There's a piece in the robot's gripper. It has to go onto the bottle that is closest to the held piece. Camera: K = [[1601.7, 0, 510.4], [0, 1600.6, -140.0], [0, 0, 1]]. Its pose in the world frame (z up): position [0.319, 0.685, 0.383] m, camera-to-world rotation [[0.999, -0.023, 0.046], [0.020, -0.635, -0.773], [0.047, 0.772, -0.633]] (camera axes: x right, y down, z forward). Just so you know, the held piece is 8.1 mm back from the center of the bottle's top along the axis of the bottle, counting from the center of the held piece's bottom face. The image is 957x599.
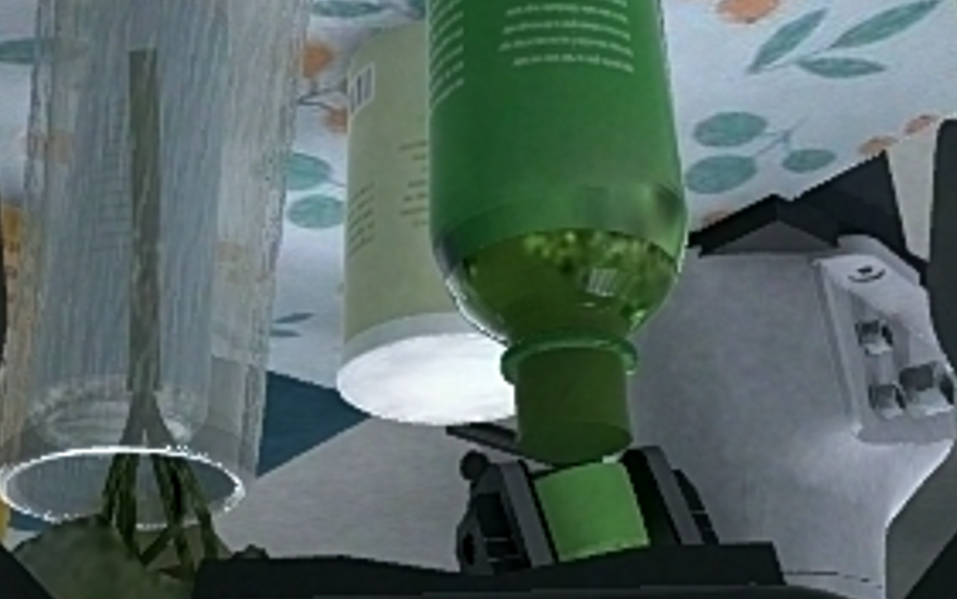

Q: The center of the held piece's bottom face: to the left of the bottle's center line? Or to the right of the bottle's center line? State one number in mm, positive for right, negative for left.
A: -3.1

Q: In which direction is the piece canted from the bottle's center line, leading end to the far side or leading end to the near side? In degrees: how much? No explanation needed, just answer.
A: Near side, 3 degrees

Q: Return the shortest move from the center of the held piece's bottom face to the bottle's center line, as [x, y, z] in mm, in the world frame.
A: [2.7, 5.6, 0.0]

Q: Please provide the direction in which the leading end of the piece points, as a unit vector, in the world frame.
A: [-0.24, 0.03, -0.97]

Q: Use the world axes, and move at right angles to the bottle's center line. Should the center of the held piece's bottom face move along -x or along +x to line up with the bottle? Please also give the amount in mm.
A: +x, 2.7 mm

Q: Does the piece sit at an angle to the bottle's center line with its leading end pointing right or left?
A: Left

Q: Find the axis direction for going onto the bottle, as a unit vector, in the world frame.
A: [0.00, 0.00, -1.00]
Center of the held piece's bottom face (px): [564, 488]
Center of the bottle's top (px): [574, 443]
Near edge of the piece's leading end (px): [563, 469]
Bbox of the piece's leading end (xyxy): [501, 461, 625, 514]
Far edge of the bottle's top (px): [575, 462]
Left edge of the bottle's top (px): [516, 446]
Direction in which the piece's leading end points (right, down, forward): [-0.28, -0.76, 0.58]
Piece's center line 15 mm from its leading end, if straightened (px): [568, 558]
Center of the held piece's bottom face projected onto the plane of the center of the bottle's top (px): [561, 452]
